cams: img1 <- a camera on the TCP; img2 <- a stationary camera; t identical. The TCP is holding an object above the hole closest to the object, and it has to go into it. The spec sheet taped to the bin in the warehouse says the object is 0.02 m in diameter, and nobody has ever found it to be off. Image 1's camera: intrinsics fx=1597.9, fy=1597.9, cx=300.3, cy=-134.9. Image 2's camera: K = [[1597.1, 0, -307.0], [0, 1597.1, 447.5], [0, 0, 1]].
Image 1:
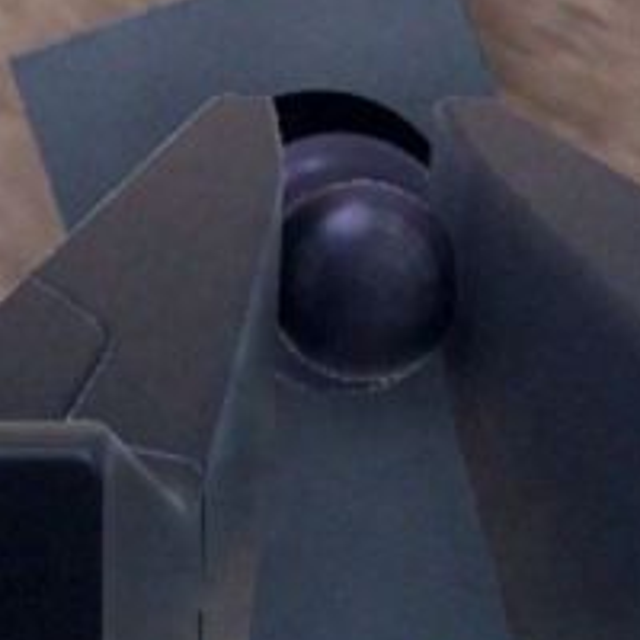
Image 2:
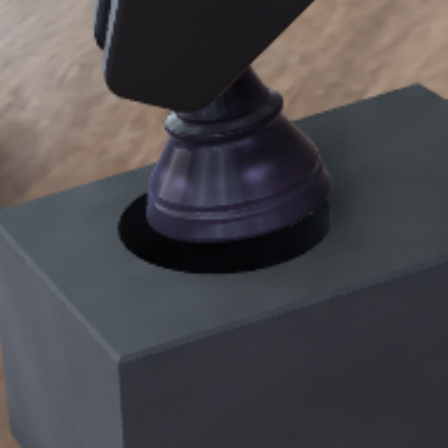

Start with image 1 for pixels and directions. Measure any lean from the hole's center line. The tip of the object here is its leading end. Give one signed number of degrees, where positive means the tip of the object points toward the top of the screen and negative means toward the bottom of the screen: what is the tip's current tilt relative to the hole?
-7
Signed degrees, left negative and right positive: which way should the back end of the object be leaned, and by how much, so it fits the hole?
-4°
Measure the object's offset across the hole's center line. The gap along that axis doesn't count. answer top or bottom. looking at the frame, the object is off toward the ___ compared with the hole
bottom
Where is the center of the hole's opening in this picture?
[319, 236]
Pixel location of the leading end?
[339, 262]
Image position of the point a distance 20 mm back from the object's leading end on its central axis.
[356, 275]
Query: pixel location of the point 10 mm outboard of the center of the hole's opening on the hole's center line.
[314, 256]
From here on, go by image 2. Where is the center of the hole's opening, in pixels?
[223, 220]
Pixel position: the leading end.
[237, 200]
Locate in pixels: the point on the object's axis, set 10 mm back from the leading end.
[224, 120]
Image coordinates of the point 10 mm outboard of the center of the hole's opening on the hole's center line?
[222, 140]
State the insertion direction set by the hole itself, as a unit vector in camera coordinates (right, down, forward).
[0.21, 0.79, 0.57]
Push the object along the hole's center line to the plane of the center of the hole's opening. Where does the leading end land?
[237, 211]
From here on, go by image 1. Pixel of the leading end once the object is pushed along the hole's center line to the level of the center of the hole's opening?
[340, 259]
